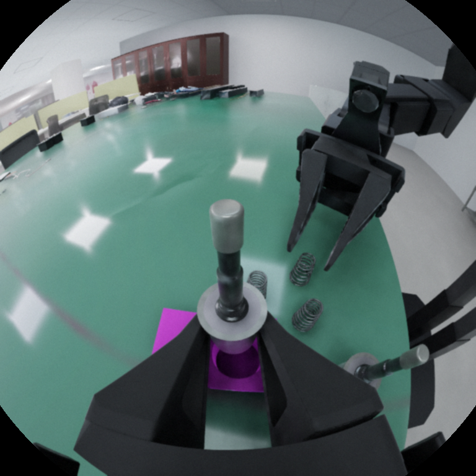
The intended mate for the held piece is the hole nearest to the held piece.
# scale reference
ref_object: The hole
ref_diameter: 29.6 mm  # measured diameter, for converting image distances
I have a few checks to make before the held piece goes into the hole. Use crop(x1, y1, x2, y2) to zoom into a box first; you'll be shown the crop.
crop(130, 190, 370, 430)
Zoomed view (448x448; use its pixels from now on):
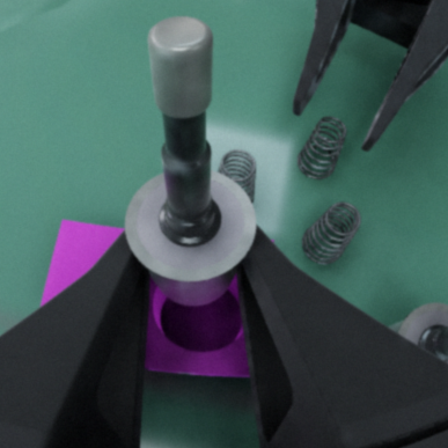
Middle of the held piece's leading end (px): (193, 268)
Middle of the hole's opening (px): (202, 304)
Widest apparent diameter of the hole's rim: 100 px
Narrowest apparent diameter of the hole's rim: 92 px
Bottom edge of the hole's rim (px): (202, 351)
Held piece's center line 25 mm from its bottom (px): (191, 233)
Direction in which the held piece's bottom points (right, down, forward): [0.01, 0.75, 0.67]
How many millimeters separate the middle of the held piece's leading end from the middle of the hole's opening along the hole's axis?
Can't tell exactly from nearly end-on: roughly 0 to 10 mm. A look from the side would help.
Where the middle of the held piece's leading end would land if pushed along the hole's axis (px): (193, 270)
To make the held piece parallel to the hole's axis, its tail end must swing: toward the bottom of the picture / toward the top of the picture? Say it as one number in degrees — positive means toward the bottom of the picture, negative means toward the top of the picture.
5
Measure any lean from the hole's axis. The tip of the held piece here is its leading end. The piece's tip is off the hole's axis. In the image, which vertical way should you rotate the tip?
Up
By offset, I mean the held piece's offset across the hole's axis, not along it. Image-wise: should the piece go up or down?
Down
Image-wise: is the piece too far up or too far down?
Too far up
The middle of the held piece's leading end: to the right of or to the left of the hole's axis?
Left
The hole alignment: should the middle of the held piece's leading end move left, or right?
Right
